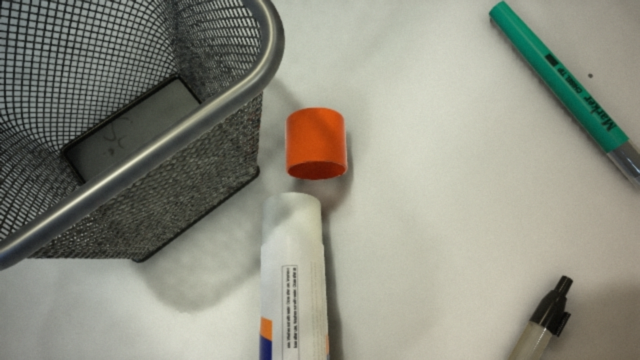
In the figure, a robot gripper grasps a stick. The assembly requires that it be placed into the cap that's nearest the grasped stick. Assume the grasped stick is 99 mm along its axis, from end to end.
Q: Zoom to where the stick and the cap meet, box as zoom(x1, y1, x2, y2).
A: zoom(120, 10, 470, 360)
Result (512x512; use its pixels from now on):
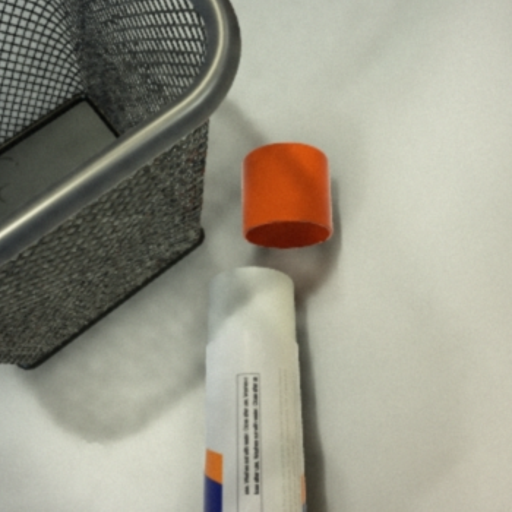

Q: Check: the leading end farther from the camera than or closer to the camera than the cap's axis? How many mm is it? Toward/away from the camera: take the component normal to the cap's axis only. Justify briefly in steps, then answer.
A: Leading end at (251, 286), cap at (287, 235)
Gap along the axis ≈ 16.0 mm
Pushed straight in, it lands at (250, 235)
Its miss has a component of 1.1 px closer to the camera
Scale that way ≈ 1.05 px/mm
Offset = 1.1 / 1.05 = 1.0 mm
So: Closer, 1.0 mm

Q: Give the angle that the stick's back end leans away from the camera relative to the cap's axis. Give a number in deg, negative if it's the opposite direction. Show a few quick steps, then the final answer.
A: If it were straight, the stick would be seen about 76° from end-on
It's seen about 64° from end-on
Its back end leans 76 - 64 = 12° closer to the camera, so its leading end points farther from the camera
So: -12

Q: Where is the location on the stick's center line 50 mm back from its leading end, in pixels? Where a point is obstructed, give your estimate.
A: (253, 460)

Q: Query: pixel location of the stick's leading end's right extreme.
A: (293, 285)

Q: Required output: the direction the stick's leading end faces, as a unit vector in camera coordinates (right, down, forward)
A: [-0.04, -0.87, 0.49]

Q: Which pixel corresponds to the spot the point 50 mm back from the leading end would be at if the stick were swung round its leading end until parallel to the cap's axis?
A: (254, 464)
